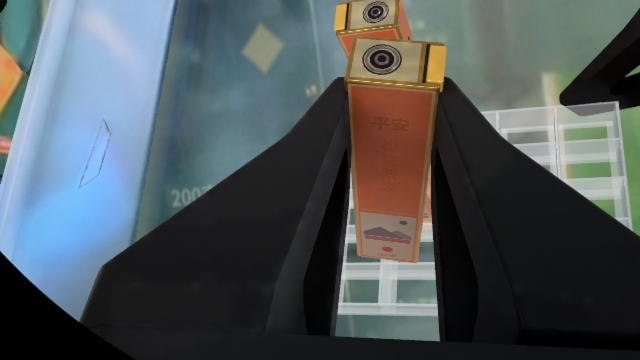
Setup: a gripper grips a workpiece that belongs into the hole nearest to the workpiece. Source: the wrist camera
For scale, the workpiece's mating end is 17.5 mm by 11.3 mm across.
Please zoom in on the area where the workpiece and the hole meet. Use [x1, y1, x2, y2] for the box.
[230, 100, 490, 360]
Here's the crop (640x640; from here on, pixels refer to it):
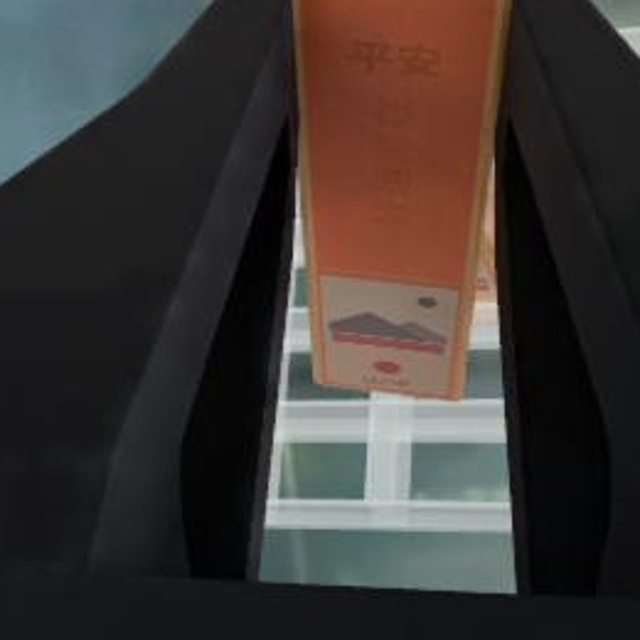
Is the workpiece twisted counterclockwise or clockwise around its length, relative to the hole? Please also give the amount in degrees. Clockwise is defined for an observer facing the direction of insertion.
4° clockwise
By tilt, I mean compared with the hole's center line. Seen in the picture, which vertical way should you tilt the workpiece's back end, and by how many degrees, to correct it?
Down, 4°
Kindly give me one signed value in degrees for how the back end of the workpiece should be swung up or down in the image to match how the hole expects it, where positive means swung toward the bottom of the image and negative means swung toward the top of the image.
+4°
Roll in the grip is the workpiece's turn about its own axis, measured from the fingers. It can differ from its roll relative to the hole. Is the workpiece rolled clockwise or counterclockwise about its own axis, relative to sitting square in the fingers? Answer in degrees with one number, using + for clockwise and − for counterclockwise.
6
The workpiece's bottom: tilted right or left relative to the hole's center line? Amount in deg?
14° left
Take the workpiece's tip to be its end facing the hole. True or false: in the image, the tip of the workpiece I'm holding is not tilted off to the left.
False
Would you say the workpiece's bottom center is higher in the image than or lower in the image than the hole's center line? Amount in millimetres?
4.1 mm higher
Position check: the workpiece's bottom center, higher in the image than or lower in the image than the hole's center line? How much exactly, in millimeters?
4.1 mm higher
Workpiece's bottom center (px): (392, 351)
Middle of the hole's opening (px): (440, 452)
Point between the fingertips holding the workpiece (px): (399, 3)
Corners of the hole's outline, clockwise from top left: (375, 405), (511, 404), (509, 501), (370, 499)
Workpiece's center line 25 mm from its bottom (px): (395, 253)
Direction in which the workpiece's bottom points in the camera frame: [0.08, 0.50, 0.86]
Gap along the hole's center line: 28.7 mm
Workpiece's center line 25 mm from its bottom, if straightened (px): (339, 273)
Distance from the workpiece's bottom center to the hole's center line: 4.1 mm
